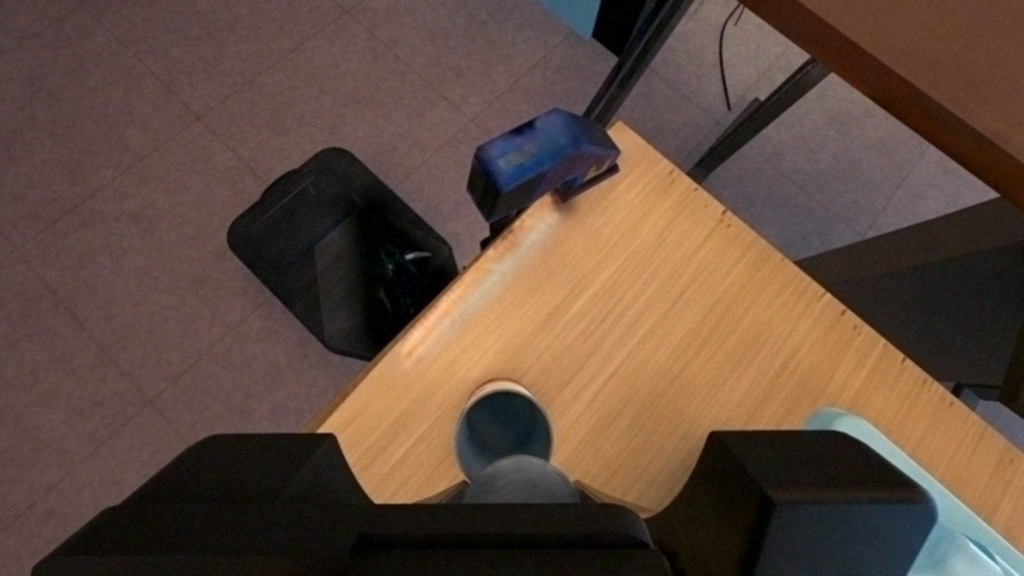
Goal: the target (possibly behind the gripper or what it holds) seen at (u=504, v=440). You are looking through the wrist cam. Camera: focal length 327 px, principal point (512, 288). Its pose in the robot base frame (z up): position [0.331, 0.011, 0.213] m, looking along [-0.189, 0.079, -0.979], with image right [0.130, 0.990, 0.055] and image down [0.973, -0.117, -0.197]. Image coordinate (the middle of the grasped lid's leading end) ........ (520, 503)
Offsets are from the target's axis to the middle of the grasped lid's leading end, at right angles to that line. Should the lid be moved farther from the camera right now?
No

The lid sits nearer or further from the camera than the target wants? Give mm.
Further, 21 mm.

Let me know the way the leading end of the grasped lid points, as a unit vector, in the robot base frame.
[-0.29, 0.10, -0.95]

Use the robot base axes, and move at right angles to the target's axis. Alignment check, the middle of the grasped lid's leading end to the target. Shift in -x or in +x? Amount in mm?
-x, 21 mm

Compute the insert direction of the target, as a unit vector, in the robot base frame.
[0.00, 0.00, -1.00]

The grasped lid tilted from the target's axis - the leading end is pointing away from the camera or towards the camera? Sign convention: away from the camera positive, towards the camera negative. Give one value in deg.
-17

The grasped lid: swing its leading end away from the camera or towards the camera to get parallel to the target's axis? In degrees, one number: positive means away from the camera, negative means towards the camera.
17

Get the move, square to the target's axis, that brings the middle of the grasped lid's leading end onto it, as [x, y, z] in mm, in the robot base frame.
[-20.9, -3.6, 0.0]

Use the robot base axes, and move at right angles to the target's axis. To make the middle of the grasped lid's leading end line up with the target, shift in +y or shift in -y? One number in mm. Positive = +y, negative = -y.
-4

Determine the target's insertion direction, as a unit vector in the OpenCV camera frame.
[-0.06, 0.20, 0.98]
